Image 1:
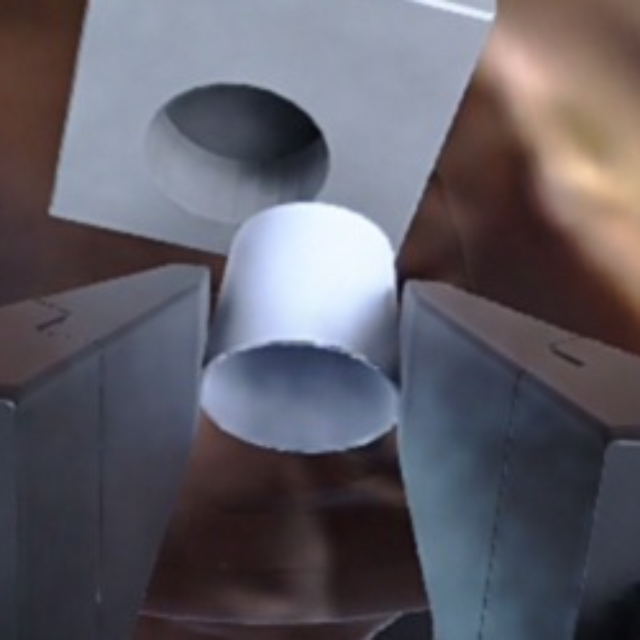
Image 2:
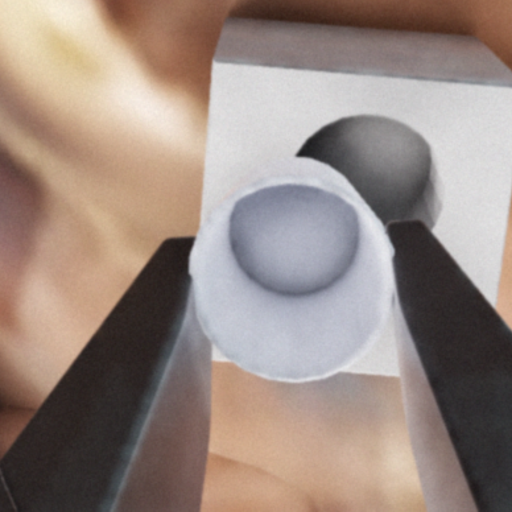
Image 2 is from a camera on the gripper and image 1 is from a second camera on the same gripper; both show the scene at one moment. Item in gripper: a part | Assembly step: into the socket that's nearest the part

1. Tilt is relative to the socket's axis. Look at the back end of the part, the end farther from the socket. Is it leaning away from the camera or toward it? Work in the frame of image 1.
Away

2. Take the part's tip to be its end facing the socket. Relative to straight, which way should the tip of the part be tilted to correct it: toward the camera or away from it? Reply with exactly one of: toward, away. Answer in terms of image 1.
away

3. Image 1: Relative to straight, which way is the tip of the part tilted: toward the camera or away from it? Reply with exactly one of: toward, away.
toward

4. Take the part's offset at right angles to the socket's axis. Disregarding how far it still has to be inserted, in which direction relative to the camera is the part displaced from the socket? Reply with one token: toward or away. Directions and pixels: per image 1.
away

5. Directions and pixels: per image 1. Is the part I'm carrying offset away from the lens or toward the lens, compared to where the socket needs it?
It's offset away from the lens.

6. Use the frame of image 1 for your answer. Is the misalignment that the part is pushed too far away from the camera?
Yes

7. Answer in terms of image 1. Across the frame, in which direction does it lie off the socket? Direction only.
right

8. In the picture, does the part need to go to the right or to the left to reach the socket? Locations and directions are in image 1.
It needs to go to the left.
